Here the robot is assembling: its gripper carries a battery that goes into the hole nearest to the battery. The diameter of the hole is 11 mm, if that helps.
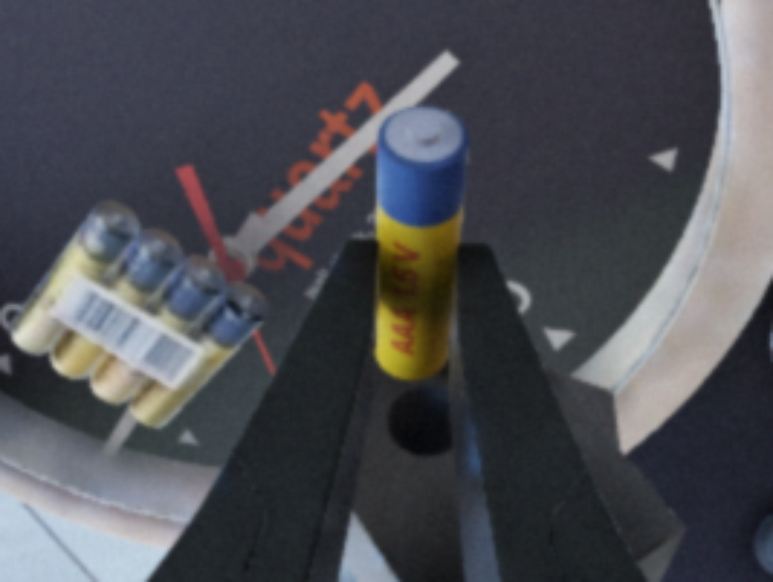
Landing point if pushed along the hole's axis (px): (412, 361)
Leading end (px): (411, 352)
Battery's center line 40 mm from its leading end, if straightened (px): (397, 171)
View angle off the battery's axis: 34°
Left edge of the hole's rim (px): (387, 423)
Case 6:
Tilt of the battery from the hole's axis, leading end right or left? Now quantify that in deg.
Left, 4°
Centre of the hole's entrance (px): (427, 420)
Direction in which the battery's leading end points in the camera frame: [-0.02, 0.79, 0.61]
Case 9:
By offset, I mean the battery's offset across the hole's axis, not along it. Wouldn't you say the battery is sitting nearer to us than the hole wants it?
No
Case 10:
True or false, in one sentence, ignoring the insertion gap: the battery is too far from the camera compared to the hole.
True, it is too far from the camera.
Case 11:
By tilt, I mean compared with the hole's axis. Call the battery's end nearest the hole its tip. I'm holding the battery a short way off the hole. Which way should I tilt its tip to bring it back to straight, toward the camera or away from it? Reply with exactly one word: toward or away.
away
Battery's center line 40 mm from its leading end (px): (422, 154)
